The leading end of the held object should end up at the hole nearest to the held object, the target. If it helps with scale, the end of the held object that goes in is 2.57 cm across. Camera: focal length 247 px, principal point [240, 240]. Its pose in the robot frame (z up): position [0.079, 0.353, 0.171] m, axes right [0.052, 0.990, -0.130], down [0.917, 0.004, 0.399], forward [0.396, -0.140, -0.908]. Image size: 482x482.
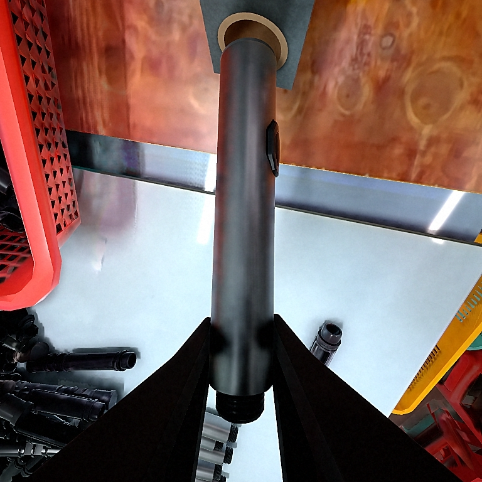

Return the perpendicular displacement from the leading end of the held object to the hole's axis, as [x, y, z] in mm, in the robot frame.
[-0.1, 0.2, 0.3]
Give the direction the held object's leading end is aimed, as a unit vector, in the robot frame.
[-0.87, 0.01, -0.50]
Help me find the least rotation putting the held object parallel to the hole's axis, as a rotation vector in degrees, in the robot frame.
[7, 3, -12]
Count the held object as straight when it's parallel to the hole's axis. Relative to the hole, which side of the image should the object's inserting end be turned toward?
Right
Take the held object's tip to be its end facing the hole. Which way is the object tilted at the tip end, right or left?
Left
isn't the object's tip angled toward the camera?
no
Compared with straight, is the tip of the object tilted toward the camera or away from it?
The tip is tilted 6.7° away from the camera.
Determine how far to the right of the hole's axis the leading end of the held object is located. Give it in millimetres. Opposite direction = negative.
-0.1
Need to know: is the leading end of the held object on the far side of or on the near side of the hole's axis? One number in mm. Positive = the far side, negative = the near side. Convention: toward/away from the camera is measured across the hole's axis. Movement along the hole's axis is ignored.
+0.3
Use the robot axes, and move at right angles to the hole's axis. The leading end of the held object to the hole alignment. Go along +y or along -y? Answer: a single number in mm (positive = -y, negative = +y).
-0.2
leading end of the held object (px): [248, 62]
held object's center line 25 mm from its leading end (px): [247, 113]
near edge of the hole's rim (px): [259, 22]
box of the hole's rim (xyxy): [224, 19, 281, 70]
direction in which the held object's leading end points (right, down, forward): [0.03, -0.99, 0.11]
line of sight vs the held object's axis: 47.9°
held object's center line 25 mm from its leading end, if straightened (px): [234, 114]
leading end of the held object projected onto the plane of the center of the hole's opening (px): [252, 48]
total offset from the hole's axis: 0.3 mm
